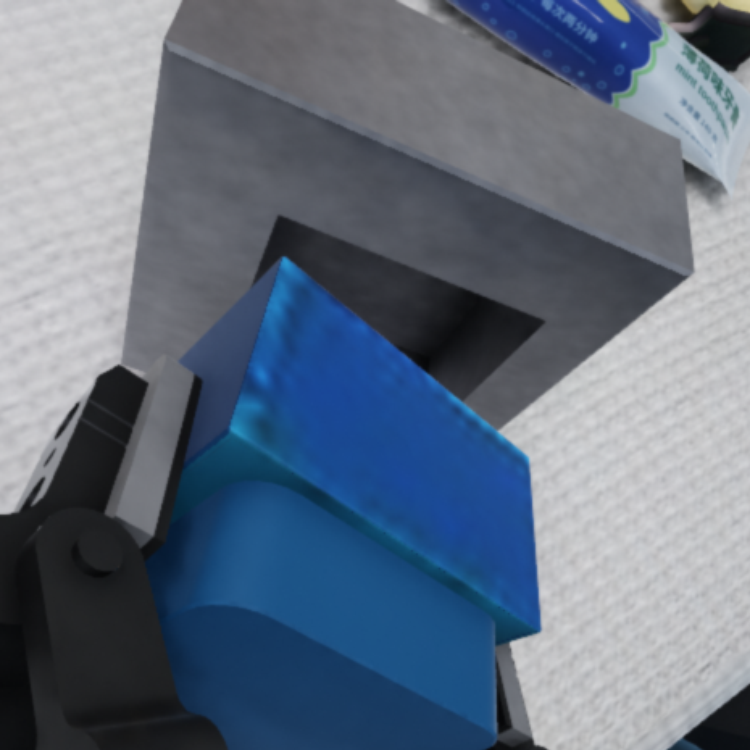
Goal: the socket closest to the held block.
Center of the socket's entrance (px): [362, 351]
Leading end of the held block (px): [306, 445]
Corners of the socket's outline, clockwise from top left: [278, 214], [546, 321], [418, 443], [217, 375]
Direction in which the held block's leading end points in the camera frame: [0.14, -0.76, 0.64]
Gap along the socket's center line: 42 mm
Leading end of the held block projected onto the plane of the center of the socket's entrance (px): [339, 293]

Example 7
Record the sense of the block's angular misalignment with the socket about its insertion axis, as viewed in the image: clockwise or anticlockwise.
clockwise

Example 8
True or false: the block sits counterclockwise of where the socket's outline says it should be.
False.

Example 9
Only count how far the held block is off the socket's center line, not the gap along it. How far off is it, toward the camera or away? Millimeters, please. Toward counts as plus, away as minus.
+20 mm

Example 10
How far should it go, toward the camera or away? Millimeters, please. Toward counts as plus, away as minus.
-20 mm

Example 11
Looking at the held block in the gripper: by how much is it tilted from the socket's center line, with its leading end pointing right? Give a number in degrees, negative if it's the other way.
-1

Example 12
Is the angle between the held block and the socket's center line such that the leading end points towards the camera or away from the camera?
Away

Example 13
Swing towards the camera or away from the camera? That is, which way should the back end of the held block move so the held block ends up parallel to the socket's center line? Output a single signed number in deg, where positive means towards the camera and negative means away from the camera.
-12
